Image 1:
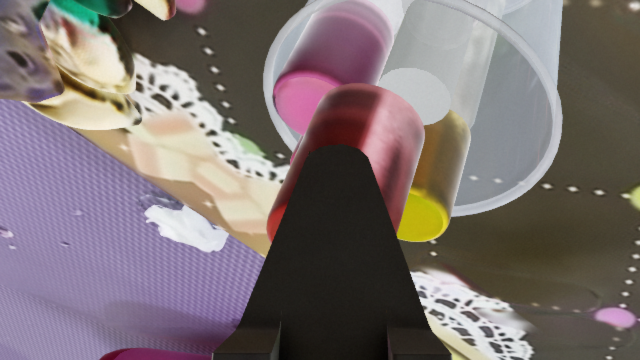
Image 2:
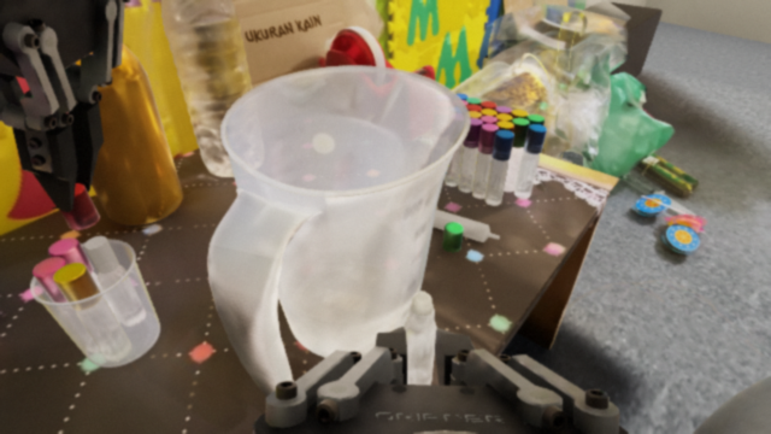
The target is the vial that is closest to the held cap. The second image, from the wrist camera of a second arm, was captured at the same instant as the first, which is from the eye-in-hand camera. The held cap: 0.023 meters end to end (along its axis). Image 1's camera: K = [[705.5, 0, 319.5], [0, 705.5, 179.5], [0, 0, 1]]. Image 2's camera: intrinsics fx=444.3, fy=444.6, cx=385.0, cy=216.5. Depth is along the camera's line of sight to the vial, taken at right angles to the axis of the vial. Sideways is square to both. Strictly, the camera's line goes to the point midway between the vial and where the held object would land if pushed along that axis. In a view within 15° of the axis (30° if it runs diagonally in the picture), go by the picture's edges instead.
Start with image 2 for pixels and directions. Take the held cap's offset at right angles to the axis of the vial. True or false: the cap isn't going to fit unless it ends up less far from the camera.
True
